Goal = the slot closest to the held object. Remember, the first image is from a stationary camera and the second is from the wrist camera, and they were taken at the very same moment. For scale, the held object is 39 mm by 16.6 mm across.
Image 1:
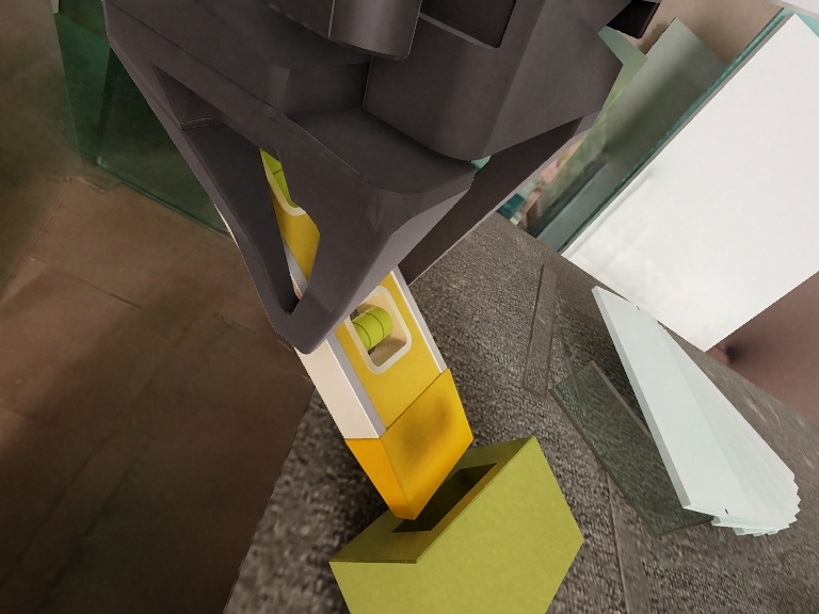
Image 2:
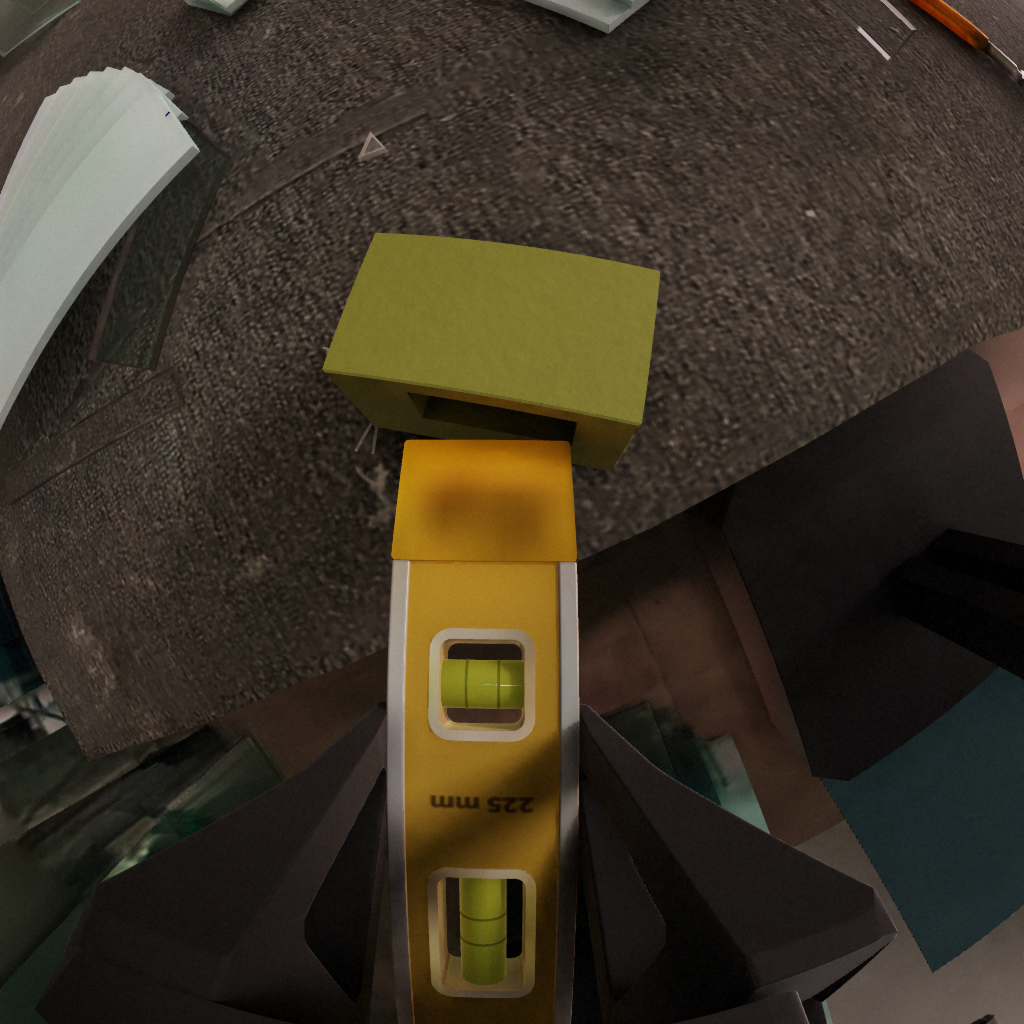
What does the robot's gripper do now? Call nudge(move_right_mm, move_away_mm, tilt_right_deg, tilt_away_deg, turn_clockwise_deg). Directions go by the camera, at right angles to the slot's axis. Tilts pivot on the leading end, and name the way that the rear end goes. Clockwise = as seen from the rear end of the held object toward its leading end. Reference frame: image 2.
nudge(-0.2, 0.1, -11, 11, -3)
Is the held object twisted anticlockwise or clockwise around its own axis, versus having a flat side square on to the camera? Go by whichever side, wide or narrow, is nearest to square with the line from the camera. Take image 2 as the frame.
Anticlockwise
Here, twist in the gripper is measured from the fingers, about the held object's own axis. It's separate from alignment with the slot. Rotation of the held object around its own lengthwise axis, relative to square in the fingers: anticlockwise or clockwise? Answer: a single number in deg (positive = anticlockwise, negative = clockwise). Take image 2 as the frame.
2
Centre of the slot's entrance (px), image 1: (447, 495)
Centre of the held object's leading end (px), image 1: (438, 476)
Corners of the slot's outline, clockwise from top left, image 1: (390, 532), (459, 469), (497, 462), (430, 530)
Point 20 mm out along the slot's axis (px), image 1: (422, 440)
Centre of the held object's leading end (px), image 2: (487, 446)
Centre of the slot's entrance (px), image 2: (493, 419)
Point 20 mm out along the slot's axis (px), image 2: (474, 497)
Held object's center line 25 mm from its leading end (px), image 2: (485, 547)
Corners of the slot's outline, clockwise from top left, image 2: (406, 392), (577, 422), (572, 445), (422, 417)
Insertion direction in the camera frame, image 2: [0.21, -0.97, 0.15]
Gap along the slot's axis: 0.0071 m
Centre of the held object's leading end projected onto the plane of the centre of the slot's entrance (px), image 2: (493, 419)
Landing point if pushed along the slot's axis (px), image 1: (447, 495)
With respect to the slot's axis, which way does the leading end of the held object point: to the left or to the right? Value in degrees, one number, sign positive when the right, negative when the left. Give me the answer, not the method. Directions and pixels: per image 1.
3
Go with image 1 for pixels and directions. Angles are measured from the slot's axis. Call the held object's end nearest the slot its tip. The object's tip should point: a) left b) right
a
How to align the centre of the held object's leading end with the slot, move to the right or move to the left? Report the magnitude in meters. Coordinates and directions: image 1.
0.0001 m right
